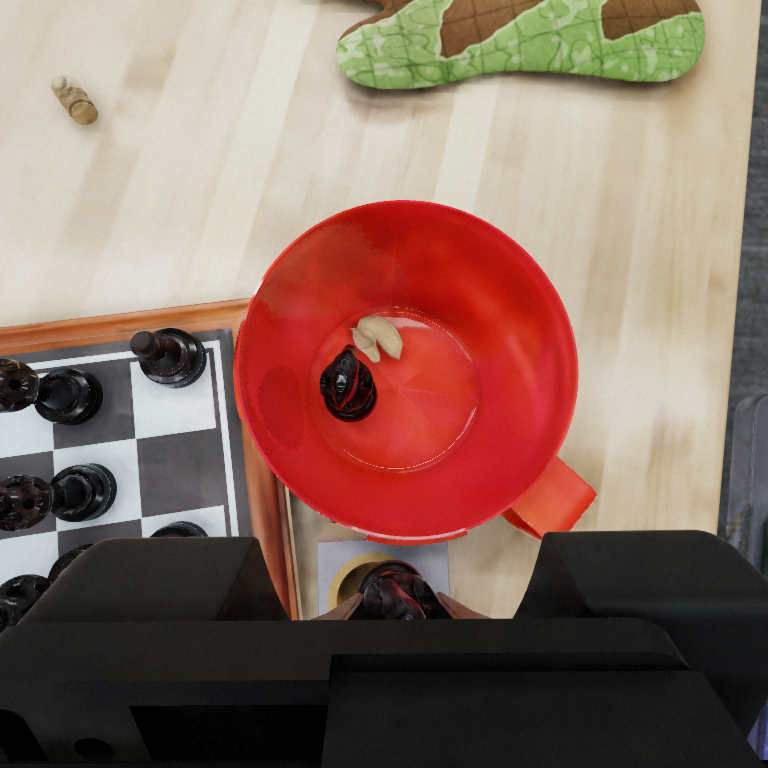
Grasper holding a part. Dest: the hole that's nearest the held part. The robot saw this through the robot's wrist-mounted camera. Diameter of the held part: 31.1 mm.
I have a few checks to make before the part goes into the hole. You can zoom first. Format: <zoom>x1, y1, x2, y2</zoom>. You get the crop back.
<zoom>260, 530, 490, 760</zoom>
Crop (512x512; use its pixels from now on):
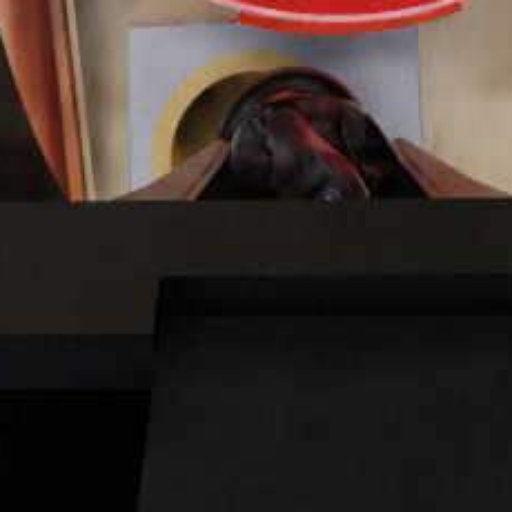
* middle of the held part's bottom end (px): [295, 153]
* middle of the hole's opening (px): [252, 157]
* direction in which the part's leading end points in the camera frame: [-0.02, 0.37, 0.93]
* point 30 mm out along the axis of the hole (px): [259, 220]
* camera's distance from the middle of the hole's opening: 20.7 cm
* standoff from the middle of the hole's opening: 3.6 mm
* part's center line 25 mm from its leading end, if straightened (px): [307, 204]
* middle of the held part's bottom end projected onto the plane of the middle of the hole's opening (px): [293, 147]
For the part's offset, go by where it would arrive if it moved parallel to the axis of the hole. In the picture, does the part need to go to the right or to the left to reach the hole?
It needs to go to the left.
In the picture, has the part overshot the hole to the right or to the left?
It has overshot to the right.
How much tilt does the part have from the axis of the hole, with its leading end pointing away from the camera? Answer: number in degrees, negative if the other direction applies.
13
